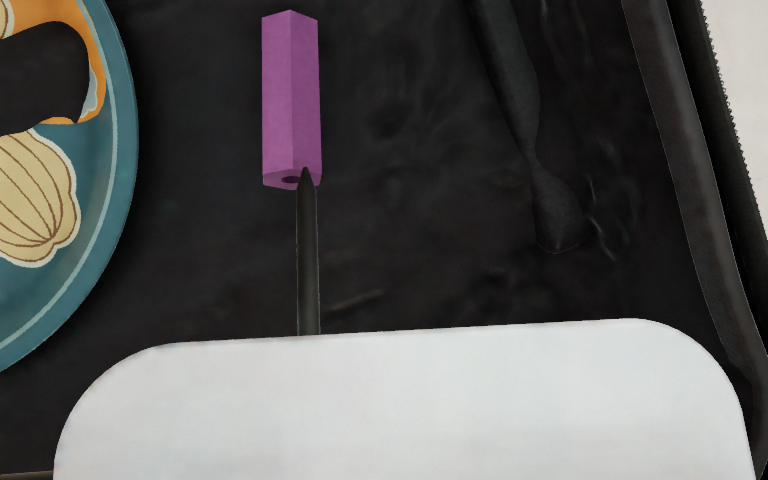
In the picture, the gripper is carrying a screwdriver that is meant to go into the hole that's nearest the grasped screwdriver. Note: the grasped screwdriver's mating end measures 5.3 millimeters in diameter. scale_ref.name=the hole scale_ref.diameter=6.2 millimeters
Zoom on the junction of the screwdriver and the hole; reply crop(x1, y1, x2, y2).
crop(230, 110, 400, 280)
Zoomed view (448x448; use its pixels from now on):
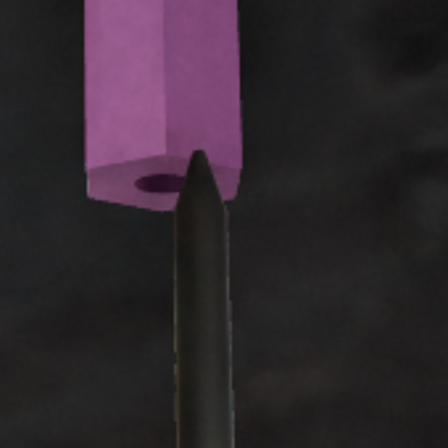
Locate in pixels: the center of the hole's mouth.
x=163, y=184
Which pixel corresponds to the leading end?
x=199, y=153
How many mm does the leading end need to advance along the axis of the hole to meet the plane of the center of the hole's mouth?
0.3 mm
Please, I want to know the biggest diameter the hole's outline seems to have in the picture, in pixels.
58 px
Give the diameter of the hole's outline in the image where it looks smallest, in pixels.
20 px
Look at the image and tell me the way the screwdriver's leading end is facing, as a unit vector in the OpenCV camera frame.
[-0.07, -0.91, 0.42]
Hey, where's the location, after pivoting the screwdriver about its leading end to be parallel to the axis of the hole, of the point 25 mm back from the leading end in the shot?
x=204, y=393
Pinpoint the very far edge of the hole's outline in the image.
x=164, y=193
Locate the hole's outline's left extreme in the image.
x=134, y=184
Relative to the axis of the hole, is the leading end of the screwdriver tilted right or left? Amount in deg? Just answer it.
0 deg
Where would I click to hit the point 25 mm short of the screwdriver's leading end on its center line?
x=203, y=378
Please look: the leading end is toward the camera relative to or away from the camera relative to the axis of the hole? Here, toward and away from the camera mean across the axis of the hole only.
Toward
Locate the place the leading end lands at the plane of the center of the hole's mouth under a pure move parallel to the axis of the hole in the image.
x=198, y=150
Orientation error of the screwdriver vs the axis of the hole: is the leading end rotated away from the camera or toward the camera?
Away
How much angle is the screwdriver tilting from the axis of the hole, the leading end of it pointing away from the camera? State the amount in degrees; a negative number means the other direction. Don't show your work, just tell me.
+11
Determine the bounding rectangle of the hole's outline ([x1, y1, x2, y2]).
[134, 174, 192, 193]
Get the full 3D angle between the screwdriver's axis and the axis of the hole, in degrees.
11 deg
